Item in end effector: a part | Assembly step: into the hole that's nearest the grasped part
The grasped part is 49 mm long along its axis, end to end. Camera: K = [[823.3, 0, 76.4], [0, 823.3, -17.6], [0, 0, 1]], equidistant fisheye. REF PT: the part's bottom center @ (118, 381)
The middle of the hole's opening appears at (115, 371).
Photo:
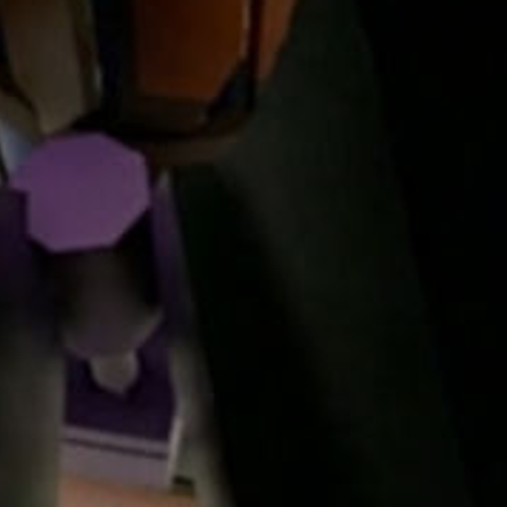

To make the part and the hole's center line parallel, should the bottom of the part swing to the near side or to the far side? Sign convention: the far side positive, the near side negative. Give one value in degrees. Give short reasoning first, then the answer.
Bottom at (118, 381)
30 mm back along its center line: (97, 283)
If it were straight, that would be at (104, 296)
The difference has a component of 13.9 px to the far side
At about 7.61 px/mm, that's 13.9 / 7.61 = 1.8 mm
Its top leans asin(1.8 / 30) = 3° that way, so its bottom points to the near side
Final answer: +3
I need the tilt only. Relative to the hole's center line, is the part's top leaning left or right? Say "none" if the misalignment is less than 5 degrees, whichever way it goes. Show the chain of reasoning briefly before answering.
Bottom at (118, 381)
30 mm back along its center line: (97, 283)
If it were straight, that would be at (104, 296)
The difference has a component of 5.5 px left
At about 8.68 px/mm, that's 5.5 / 8.68 = 0.6 mm
Its top leans asin(0.6 / 30) = 1° that way, so its bottom points right
Final answer: none
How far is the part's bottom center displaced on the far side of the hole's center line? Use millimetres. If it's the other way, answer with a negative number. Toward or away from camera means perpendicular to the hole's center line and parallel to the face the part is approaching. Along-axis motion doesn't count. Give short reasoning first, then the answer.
Bottom at (118, 381), hole at (115, 371)
Gap along the axis ≈ 1.7 mm
Pushed straight in, it lands at (118, 385)
Its miss has a component of 14.5 px to the near side
Scale that way ≈ 6.12 px/mm
Offset = 14.5 / 6.12 = 2.4 mm
Final answer: -2.4
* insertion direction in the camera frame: [0.09, 0.73, 0.67]
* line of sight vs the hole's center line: 20 degrees
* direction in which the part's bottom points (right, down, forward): [0.12, 0.77, 0.63]
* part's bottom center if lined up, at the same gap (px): (114, 367)
